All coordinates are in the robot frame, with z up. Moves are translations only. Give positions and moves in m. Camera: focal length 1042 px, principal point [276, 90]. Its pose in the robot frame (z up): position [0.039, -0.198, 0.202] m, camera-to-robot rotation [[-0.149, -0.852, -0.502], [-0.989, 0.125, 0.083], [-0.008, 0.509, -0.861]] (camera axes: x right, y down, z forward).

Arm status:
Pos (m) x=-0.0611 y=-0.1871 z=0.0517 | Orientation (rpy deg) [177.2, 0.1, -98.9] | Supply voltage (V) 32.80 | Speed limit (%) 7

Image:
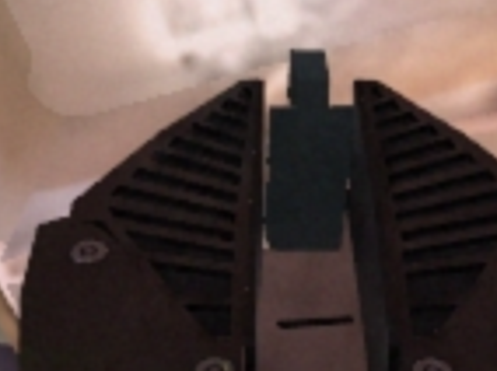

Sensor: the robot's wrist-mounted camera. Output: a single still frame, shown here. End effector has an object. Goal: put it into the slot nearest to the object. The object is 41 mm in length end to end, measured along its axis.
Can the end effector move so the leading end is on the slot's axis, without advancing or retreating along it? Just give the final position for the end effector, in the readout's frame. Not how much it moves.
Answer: x=-0.0611 y=-0.1870 z=0.0519
